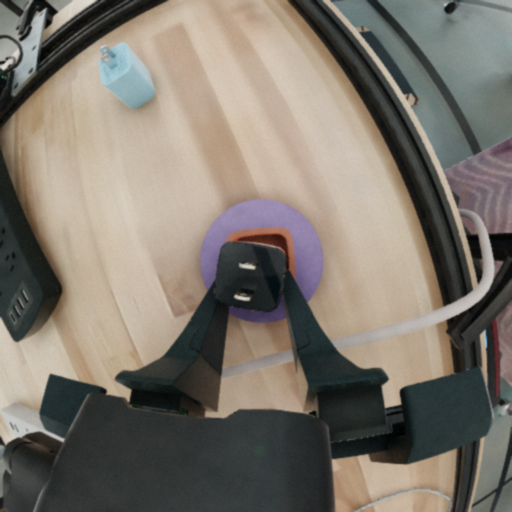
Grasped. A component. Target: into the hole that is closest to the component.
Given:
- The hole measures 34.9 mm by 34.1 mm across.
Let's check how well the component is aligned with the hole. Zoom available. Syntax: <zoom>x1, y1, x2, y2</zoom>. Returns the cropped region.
<zoom>220, 210, 330, 320</zoom>
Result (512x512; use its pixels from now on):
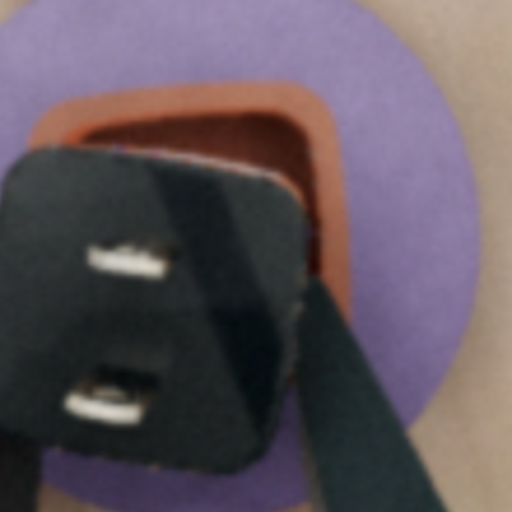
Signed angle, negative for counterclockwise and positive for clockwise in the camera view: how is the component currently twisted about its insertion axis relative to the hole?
14°
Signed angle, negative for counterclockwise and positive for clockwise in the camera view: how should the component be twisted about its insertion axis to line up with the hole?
-14°
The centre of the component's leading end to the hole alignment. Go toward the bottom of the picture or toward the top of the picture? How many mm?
4.0 mm up
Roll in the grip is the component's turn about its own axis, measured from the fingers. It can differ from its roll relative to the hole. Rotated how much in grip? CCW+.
-14°
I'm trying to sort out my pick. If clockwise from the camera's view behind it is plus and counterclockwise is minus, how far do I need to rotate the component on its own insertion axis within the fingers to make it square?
-14°
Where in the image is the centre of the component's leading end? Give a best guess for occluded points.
[173, 273]
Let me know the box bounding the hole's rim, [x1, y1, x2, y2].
[47, 100, 330, 377]
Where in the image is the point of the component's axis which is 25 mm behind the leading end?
[151, 296]
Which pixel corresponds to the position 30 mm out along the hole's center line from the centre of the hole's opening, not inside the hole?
[163, 256]
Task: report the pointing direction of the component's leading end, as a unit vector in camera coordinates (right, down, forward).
[0.10, -0.05, 0.99]
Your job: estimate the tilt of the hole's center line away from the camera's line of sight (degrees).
6
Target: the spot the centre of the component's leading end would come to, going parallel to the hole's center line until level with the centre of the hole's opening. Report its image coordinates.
[176, 271]
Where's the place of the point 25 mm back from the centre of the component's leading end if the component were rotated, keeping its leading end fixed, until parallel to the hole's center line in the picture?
[151, 292]
